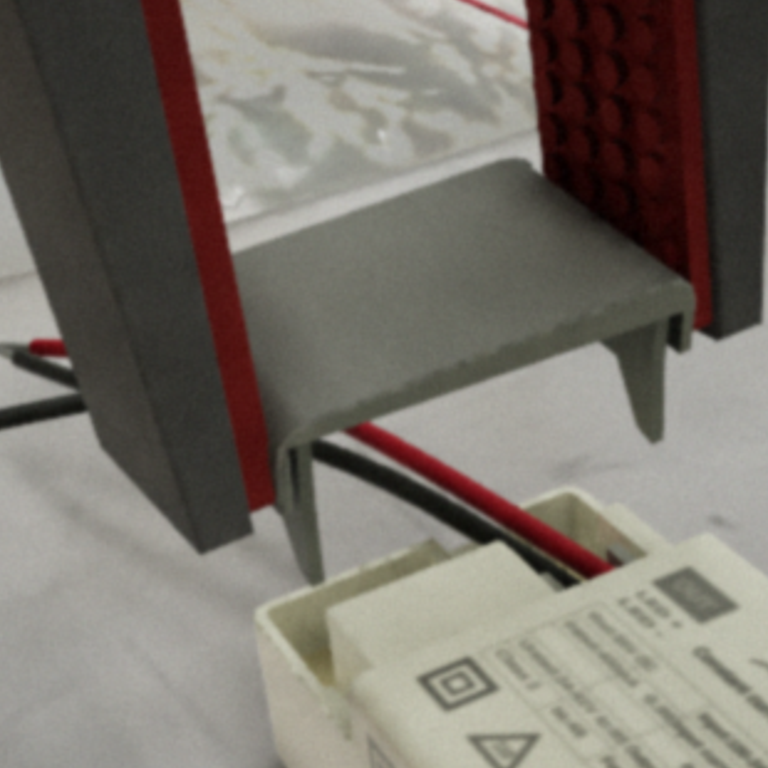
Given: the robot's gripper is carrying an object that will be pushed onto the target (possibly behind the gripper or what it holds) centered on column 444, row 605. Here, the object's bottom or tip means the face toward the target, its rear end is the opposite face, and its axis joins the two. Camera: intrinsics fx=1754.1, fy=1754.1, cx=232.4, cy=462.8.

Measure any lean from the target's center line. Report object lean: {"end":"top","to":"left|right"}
{"end":"top","to":"right"}

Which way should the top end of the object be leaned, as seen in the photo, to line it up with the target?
Left

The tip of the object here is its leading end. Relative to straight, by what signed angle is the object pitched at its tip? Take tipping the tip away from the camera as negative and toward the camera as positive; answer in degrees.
-7°

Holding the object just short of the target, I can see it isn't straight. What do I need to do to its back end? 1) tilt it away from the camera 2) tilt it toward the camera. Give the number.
1

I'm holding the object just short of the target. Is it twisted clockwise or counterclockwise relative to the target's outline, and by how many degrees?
Counterclockwise, 2 degrees.
